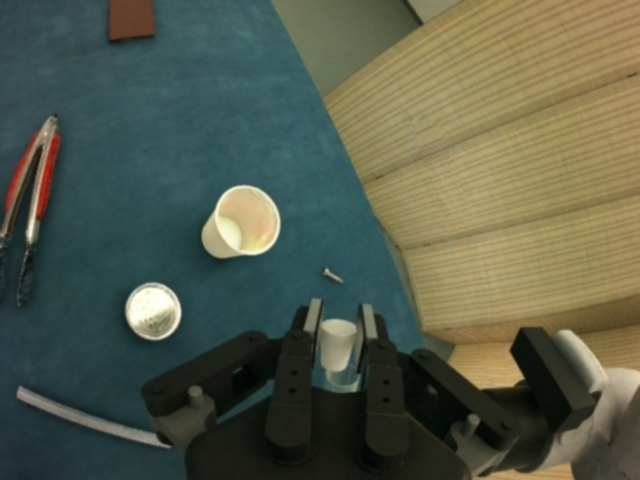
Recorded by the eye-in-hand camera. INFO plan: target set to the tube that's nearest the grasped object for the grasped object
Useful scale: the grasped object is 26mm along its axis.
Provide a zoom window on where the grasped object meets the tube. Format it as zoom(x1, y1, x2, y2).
zoom(280, 300, 380, 400)
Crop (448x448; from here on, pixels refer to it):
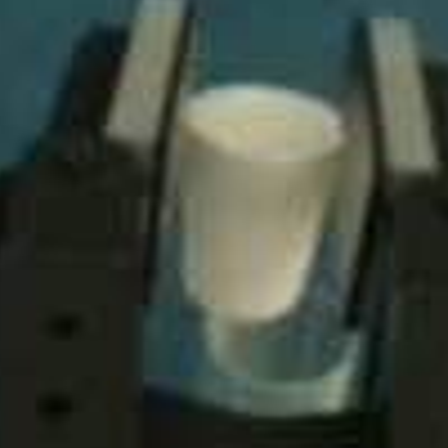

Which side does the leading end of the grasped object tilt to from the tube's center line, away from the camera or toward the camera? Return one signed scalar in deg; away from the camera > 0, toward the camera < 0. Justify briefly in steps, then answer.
Leading end at (240, 291)
20 mm back along its center line: (259, 161)
If it were straight, that would be at (257, 179)
The difference has a component of 21.0 px away from the camera
At about 5.02 px/mm, that's 21.0 / 5.02 = 4.2 mm
Its tail end leans asin(4.2 / 20) = 12° that way, so its leading end points toward the camera
=> -12

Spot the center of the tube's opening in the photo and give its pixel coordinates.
(281, 330)

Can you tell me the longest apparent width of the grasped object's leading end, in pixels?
116

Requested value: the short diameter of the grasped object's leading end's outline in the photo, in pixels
61

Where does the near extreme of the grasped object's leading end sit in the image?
(233, 322)

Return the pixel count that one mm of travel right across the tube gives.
7.4

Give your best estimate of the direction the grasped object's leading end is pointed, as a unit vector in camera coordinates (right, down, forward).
[-0.11, 0.98, 0.17]

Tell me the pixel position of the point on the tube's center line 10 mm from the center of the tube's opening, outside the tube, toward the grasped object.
(291, 279)
